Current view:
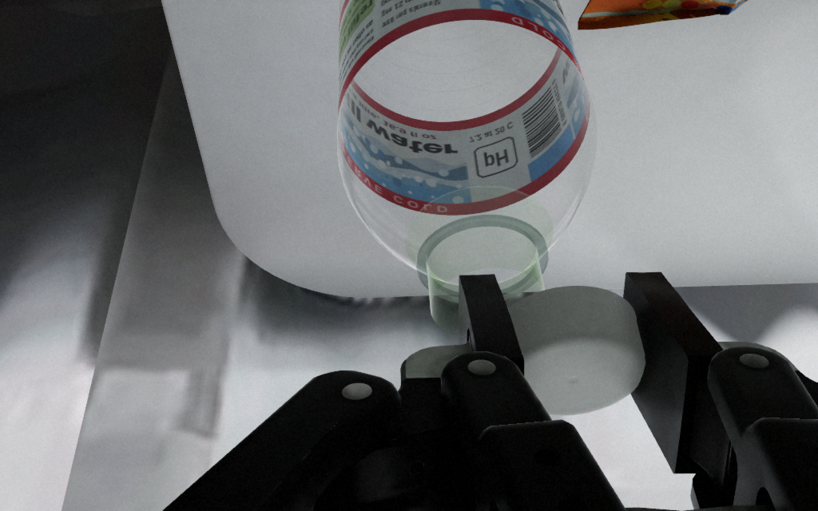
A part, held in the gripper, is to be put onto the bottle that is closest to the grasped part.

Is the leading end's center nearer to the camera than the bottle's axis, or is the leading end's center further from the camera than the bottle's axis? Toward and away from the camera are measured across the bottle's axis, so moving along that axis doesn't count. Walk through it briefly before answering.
Leading end at (563, 331), bottle at (482, 264)
Gap along the axis ≈ 22.4 mm
Pushed straight on, it lands at (546, 244)
Its miss has a component of 10.1 px nearer to the camera
Scale that way ≈ 3.05 px/mm
Offset = 10.1 / 3.05 = 3.3 mm
=> Nearer

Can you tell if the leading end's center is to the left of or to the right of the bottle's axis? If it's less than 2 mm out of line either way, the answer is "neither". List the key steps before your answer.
Leading end at (563, 331), bottle at (482, 264)
Gap along the axis ≈ 22.4 mm
Pushed straight on, it lands at (546, 244)
Its miss has a component of 66.5 px to the right
Scale that way ≈ 4.76 px/mm
Offset = 66.5 / 4.76 = 14.0 mm
=> Right

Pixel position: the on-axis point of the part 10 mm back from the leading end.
(572, 375)

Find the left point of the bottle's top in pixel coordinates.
(417, 275)

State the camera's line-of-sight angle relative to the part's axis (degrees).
55 deg

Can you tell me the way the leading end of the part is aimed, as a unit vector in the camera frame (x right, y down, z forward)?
[-0.03, -0.75, 0.66]

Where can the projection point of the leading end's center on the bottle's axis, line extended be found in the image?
(493, 351)
